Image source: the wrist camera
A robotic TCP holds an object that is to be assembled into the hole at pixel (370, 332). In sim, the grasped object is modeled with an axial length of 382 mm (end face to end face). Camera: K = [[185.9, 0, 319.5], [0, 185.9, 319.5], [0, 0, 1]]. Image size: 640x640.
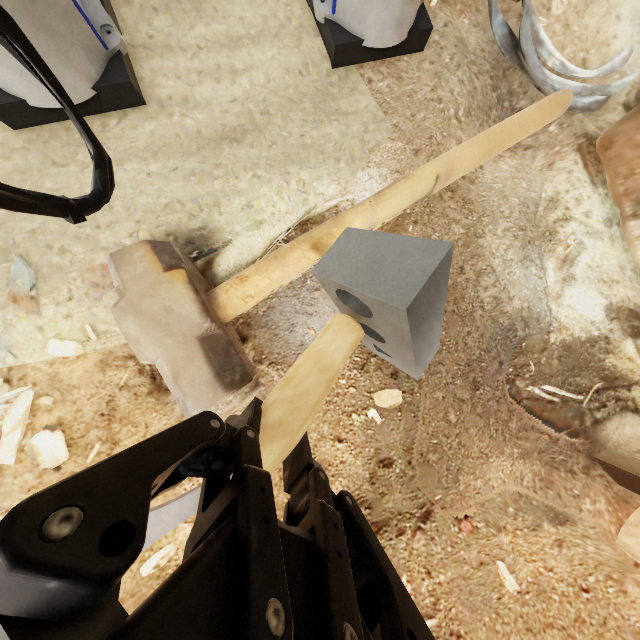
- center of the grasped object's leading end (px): [349, 323]
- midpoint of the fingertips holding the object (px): [272, 422]
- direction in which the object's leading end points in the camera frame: [0.58, -0.75, 0.32]
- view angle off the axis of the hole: 77.5 degrees
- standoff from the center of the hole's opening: 10 mm
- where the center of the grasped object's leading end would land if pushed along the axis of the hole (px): [355, 315]
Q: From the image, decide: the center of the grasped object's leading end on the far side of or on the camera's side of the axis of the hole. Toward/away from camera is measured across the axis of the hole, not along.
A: camera's side
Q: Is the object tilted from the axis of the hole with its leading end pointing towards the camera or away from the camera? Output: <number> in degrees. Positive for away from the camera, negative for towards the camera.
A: 12.0
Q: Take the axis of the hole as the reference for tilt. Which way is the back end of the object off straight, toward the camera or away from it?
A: Toward the camera, by 12.0°.
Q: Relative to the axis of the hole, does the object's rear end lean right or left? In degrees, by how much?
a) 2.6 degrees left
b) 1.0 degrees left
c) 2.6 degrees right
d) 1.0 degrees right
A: c
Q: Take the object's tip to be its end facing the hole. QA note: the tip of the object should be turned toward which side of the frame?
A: Right
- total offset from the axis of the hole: 30 mm
